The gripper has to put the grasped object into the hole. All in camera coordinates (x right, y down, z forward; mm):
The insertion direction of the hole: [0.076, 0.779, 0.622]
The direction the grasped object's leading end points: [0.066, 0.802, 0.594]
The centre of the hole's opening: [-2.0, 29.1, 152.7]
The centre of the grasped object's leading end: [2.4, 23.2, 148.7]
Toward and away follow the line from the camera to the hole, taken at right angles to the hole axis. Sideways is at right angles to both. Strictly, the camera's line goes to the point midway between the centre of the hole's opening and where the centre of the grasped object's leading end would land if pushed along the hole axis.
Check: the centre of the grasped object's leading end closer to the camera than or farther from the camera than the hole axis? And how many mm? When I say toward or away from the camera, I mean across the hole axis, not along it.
0.0 mm
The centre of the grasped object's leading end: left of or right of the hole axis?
Right
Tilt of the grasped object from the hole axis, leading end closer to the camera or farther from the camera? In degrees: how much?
2 deg closer
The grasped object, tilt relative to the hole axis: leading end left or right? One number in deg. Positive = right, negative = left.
-1
